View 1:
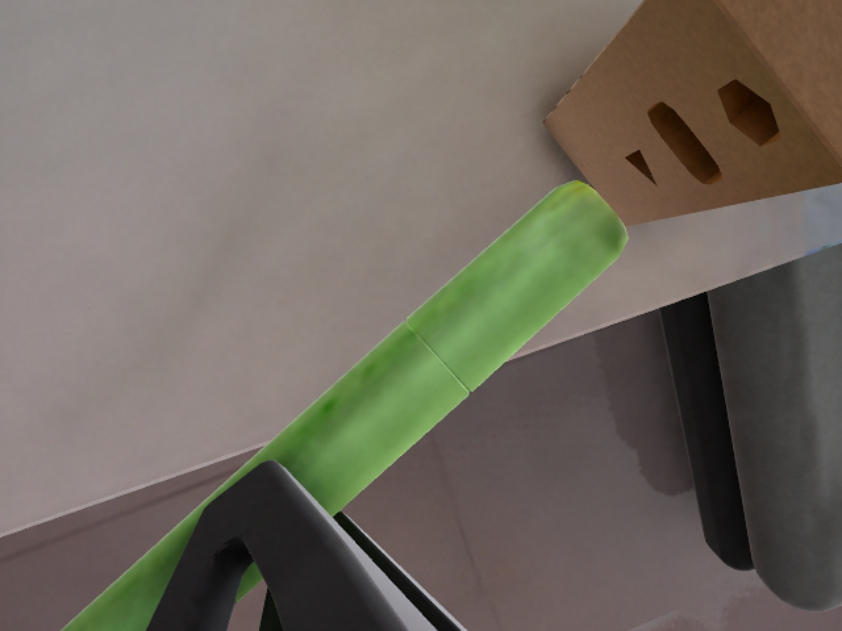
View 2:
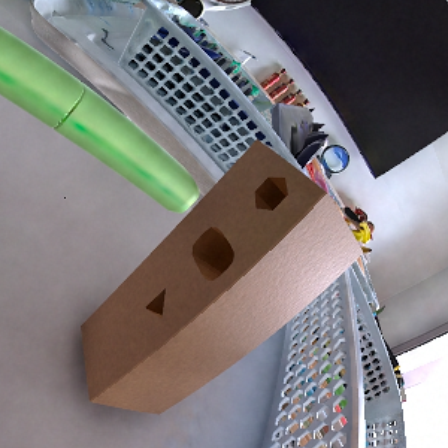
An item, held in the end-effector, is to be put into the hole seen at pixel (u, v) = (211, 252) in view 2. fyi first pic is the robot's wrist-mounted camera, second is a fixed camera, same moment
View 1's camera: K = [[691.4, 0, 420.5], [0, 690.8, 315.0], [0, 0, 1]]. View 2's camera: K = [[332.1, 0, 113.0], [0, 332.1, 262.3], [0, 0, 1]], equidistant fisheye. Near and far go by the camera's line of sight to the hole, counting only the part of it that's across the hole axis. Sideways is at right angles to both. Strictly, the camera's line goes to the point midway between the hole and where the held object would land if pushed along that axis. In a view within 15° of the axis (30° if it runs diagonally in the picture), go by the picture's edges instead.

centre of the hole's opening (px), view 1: [683, 144]
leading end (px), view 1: [602, 207]
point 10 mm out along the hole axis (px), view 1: [640, 179]
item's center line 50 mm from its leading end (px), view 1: [382, 405]
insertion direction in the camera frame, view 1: [0.77, -0.63, -0.05]
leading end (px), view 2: [183, 194]
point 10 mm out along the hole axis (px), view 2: [189, 237]
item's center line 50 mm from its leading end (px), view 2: [17, 70]
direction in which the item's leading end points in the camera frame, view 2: [0.74, 0.41, 0.54]
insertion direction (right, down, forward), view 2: [0.78, 0.39, 0.48]
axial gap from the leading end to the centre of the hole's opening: 21 mm
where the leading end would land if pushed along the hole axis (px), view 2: [230, 230]
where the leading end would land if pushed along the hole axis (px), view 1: [698, 129]

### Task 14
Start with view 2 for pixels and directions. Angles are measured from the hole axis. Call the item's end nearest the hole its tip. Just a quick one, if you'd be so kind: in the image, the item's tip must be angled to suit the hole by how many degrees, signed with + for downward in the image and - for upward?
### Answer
-3°

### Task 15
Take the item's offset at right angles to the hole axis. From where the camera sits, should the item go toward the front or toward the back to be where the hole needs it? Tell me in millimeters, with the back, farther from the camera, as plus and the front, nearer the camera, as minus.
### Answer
+1 mm

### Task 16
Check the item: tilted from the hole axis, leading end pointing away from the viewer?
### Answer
yes
